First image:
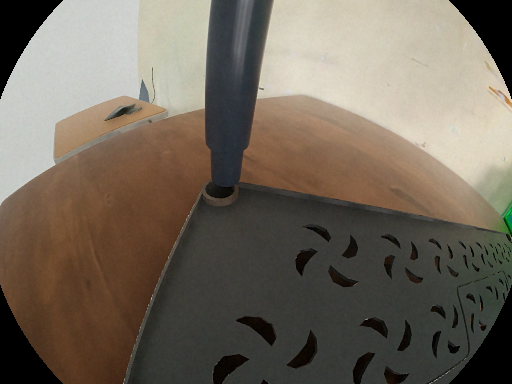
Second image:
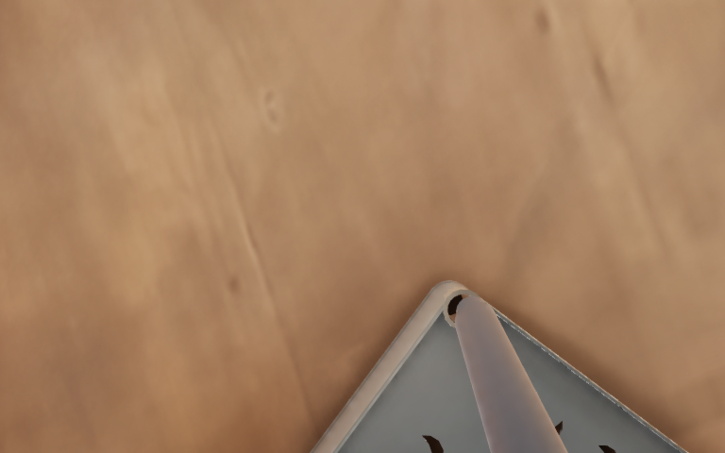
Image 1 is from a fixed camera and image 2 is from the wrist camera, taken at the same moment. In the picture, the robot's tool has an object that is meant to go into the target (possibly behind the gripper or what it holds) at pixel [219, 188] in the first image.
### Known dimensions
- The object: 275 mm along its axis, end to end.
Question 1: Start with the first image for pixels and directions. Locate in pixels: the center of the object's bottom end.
(225, 175)
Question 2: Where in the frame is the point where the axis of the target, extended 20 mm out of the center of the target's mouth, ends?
(219, 147)
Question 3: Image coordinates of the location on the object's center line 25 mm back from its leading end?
(228, 123)
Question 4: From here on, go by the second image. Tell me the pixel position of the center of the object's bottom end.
(472, 311)
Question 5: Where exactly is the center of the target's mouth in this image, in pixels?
(463, 309)
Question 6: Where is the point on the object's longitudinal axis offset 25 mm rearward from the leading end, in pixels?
(477, 326)
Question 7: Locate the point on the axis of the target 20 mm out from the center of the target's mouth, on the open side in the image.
(469, 313)
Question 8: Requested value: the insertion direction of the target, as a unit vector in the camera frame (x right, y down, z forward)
[0.00, 0.03, 1.00]
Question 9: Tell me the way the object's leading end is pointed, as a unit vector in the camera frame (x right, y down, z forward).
[0.04, -0.11, 0.99]
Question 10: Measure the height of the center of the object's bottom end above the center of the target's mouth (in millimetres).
6.4
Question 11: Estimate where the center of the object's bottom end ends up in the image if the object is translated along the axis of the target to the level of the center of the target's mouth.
(469, 310)
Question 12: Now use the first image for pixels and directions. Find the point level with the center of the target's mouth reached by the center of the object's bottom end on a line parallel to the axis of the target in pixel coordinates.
(225, 187)
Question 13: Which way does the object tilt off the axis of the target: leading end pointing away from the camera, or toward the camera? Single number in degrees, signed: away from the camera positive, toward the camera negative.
8
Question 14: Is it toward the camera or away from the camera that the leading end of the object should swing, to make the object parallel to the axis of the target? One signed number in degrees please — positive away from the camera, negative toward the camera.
-8
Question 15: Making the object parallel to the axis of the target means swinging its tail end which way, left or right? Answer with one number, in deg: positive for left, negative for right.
1
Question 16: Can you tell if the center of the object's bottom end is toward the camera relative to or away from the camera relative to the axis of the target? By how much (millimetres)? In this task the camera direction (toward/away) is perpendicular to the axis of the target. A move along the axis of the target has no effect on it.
0.6 mm away
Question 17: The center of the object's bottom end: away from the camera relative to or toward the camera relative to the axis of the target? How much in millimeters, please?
0.6 mm away
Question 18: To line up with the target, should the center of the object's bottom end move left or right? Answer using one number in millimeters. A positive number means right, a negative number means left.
-2.5
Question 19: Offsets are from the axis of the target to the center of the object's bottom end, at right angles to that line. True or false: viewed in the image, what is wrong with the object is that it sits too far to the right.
True
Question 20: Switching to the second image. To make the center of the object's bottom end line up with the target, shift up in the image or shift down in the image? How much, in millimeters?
0.4 mm up
